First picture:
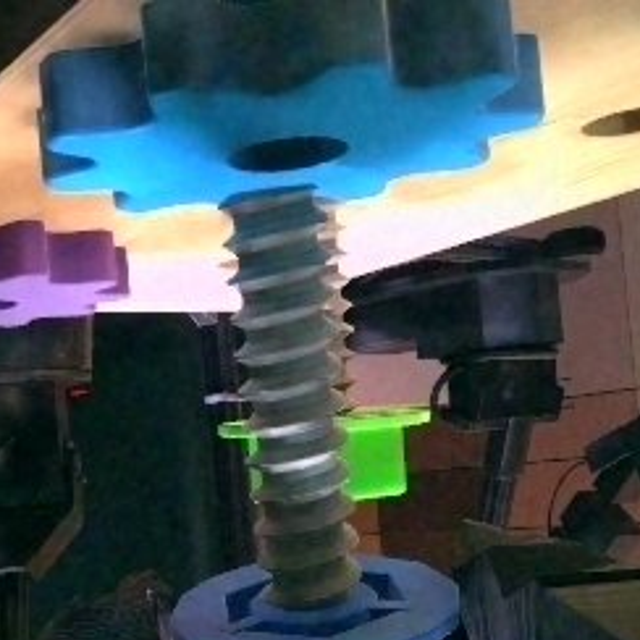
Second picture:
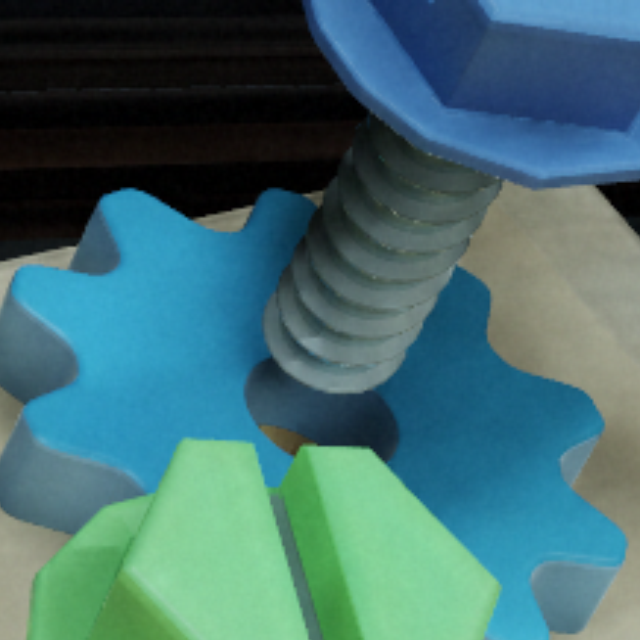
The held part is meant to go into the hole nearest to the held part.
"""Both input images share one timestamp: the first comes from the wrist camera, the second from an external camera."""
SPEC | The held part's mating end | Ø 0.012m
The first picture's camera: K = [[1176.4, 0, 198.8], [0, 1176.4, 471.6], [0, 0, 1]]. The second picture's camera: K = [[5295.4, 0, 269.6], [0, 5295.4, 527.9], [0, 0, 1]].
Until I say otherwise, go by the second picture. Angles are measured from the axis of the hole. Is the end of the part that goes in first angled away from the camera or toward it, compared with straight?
away

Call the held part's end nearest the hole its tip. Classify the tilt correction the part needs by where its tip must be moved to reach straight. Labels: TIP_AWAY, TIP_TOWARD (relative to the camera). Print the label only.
TIP_TOWARD

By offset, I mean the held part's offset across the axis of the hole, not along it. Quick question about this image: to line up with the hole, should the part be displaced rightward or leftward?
It should be displaced rightward.

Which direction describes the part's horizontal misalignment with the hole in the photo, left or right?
Left

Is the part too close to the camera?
No.

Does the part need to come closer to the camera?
Yes.
